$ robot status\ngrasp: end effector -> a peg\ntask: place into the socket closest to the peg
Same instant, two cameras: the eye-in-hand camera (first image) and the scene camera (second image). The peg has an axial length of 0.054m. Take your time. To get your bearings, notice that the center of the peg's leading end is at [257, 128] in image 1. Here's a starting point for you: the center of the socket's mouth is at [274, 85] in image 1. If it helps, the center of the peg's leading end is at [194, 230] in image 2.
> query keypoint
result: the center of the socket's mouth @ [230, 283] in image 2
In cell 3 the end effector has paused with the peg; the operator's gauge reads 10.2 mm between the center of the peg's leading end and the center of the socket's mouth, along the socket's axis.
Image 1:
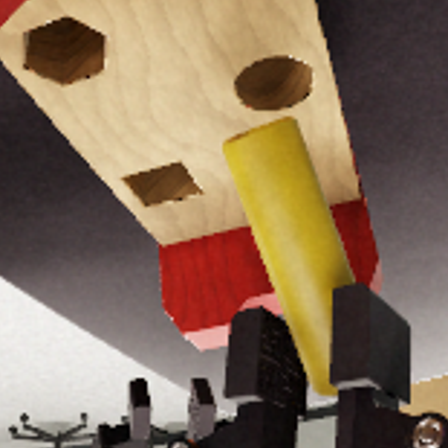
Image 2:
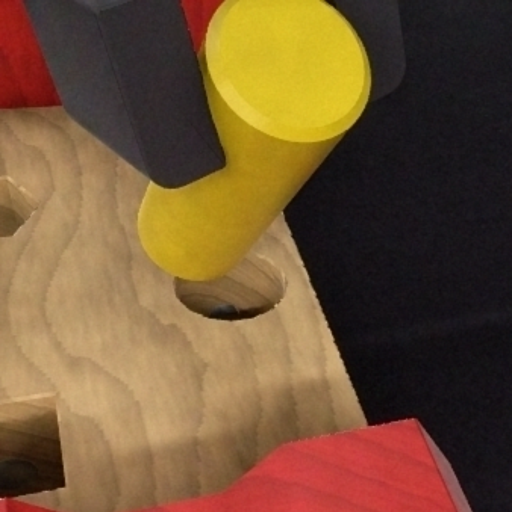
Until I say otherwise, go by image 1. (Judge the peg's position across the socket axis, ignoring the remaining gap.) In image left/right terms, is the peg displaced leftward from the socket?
Yes
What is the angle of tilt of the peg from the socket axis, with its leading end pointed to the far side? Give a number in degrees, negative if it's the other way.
-35
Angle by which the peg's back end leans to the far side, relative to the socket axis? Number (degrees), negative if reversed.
35
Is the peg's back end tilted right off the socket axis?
yes
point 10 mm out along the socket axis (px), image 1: [281, 123]
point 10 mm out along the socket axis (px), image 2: [228, 231]
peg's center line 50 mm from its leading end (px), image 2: [283, 77]
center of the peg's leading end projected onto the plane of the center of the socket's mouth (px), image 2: [197, 283]
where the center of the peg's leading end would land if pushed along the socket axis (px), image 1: [250, 88]
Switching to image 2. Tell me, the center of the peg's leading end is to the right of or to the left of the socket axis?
left
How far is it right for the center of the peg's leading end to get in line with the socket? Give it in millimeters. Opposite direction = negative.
4.8
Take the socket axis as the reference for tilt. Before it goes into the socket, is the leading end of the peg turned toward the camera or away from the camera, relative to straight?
away
